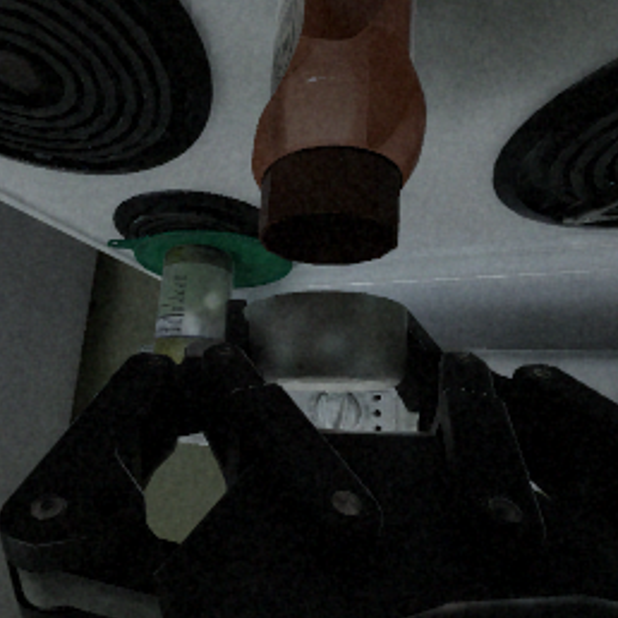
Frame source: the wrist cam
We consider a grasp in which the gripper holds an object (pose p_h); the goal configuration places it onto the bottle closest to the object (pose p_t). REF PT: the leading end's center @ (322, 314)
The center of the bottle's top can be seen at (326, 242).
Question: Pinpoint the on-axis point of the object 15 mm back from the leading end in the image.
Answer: (322, 357)
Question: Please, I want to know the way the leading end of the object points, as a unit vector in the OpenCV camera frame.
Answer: [0.05, -0.97, 0.23]
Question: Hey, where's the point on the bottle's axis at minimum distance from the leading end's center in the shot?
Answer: (322, 312)
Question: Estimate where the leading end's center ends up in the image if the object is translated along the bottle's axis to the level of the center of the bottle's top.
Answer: (326, 245)
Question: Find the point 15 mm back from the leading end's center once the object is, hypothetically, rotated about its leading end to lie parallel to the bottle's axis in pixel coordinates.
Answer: (319, 357)
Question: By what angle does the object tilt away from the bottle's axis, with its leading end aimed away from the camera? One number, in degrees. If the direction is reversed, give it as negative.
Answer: 1
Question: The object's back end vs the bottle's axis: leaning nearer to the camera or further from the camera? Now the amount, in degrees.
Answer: 1 degree nearer
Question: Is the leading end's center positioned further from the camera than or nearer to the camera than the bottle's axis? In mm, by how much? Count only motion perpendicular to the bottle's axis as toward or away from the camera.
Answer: 3 mm further
